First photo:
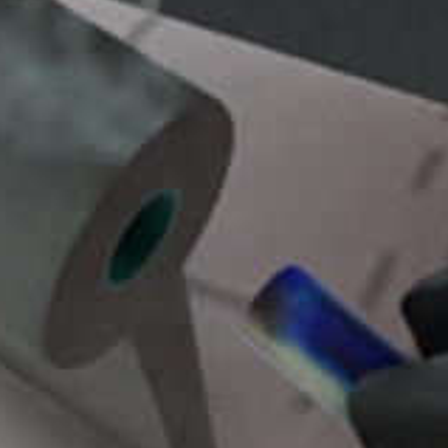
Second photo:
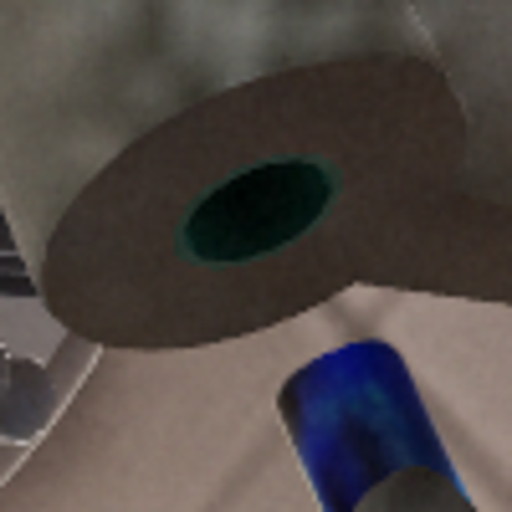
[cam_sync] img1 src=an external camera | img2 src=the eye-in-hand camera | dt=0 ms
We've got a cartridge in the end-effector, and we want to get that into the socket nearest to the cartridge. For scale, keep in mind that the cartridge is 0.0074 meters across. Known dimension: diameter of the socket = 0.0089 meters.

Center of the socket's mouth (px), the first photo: [141, 238]
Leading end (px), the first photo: [263, 295]
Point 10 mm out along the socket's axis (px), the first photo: [237, 300]
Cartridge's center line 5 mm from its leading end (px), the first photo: [310, 334]
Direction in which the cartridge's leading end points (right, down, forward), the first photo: [-0.74, -0.62, 0.27]
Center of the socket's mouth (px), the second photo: [258, 212]
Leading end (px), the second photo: [332, 369]
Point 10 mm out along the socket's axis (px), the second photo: [326, 353]
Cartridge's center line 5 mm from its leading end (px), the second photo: [369, 450]
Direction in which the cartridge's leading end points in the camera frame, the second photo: [-0.40, -0.82, 0.41]
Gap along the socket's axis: 12.1 mm
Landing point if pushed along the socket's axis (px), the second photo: [249, 196]
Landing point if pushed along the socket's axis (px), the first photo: [146, 220]
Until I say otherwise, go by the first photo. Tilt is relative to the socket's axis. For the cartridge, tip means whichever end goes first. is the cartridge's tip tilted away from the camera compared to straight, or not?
no
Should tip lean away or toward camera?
away
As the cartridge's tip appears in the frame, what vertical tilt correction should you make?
Tip tilted down
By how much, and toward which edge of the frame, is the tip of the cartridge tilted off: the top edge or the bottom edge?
7° toward the top edge
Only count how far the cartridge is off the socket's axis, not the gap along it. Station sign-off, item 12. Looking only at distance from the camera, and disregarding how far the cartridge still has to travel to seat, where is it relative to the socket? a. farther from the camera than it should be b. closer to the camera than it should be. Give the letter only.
b
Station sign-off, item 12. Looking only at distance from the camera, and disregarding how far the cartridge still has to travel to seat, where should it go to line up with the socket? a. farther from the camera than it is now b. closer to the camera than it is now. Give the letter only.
a
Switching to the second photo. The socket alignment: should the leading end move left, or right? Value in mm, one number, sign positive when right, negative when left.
0.1
